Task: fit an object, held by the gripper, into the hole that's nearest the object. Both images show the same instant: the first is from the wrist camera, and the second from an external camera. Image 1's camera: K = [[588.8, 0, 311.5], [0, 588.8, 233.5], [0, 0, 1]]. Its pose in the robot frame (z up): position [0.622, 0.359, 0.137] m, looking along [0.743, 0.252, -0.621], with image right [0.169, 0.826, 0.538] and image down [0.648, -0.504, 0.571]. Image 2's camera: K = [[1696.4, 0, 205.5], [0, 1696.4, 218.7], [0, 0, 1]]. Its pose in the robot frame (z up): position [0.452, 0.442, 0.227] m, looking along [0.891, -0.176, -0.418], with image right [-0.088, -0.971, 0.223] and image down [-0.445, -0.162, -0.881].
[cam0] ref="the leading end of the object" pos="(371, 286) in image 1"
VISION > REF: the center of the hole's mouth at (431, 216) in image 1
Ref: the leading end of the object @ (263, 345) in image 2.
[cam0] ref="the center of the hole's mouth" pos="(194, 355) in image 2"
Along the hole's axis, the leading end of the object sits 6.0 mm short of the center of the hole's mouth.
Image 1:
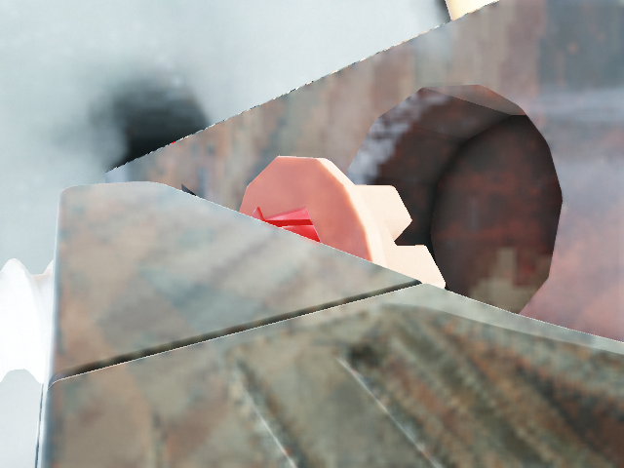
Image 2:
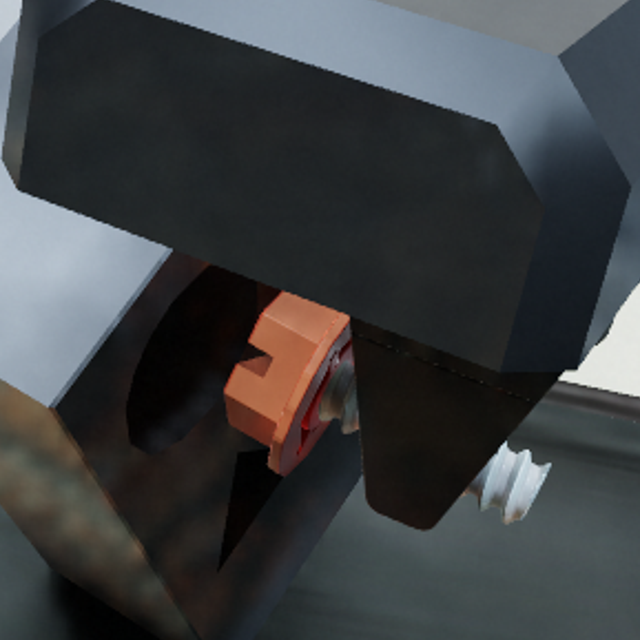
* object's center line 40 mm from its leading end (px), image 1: (38, 319)
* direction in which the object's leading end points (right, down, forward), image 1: [0.84, -0.03, 0.55]
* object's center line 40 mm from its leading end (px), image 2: (486, 469)
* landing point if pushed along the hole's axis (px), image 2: (232, 329)
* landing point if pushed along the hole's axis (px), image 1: (400, 285)
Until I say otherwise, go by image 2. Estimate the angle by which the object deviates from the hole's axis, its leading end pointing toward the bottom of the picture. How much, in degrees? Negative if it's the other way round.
-1
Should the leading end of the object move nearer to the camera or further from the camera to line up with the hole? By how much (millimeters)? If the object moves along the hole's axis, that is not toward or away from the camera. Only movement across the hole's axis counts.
nearer, 8.4 mm
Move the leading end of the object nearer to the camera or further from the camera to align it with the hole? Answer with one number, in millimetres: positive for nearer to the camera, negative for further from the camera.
8.4
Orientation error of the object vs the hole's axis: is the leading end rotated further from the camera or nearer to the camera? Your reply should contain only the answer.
nearer
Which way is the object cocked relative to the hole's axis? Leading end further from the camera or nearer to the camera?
nearer
